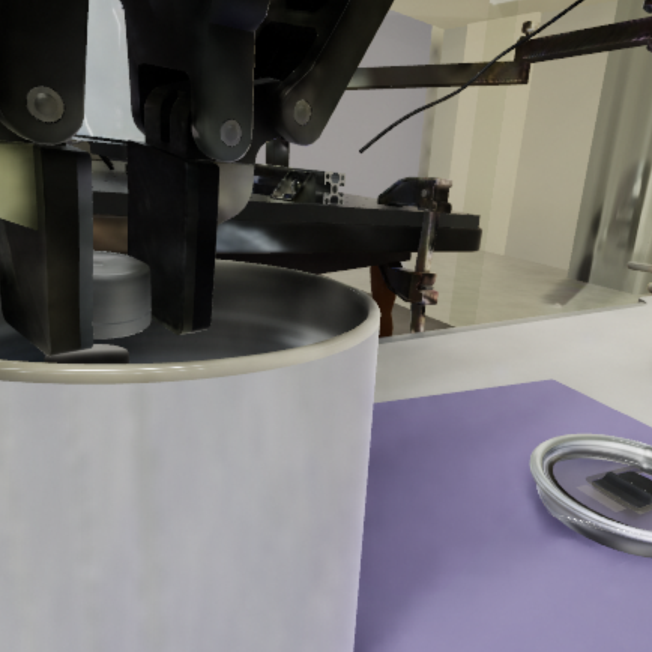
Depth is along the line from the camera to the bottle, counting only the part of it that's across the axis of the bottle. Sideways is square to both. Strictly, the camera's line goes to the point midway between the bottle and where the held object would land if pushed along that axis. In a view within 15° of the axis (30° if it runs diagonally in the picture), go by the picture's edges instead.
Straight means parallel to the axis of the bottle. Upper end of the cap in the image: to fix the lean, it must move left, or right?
left
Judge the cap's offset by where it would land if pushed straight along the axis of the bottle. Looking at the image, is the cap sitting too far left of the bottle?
No
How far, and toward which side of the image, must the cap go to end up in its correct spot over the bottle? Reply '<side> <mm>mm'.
left 2.2mm
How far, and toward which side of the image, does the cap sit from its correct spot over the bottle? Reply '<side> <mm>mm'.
right 2.2mm
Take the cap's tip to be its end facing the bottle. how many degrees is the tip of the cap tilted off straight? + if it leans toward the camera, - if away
-6°
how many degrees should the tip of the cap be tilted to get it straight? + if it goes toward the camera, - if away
+6°
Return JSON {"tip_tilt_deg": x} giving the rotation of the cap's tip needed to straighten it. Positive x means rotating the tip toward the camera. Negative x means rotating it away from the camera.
{"tip_tilt_deg": 6}
